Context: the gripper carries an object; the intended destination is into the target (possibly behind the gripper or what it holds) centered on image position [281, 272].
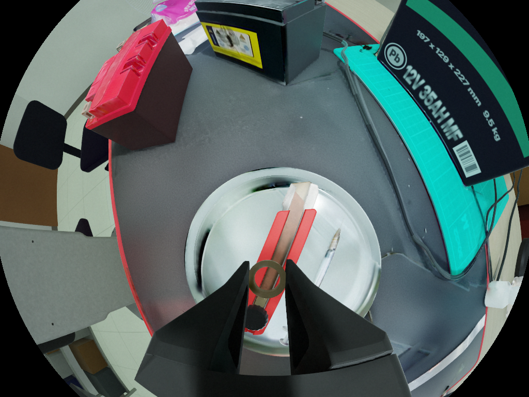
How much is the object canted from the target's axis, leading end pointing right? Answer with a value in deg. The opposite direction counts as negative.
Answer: -4

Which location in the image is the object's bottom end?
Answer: [267, 278]

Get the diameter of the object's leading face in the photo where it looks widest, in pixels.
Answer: 37

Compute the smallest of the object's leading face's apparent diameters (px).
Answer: 36

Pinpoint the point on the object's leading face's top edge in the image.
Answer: [267, 259]

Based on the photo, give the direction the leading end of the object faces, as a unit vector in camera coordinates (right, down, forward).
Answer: [0.04, 0.27, 0.96]

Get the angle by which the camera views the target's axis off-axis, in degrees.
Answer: 14

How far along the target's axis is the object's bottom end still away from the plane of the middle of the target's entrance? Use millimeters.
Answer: Unclear from nearly end-on: roughly 15 to 30 mm. A look from the side would settle it.

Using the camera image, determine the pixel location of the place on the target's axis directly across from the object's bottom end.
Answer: [280, 279]

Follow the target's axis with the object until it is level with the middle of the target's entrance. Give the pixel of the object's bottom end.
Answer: [269, 271]

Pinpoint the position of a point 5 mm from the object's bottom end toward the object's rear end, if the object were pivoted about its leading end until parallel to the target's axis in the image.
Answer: [266, 280]
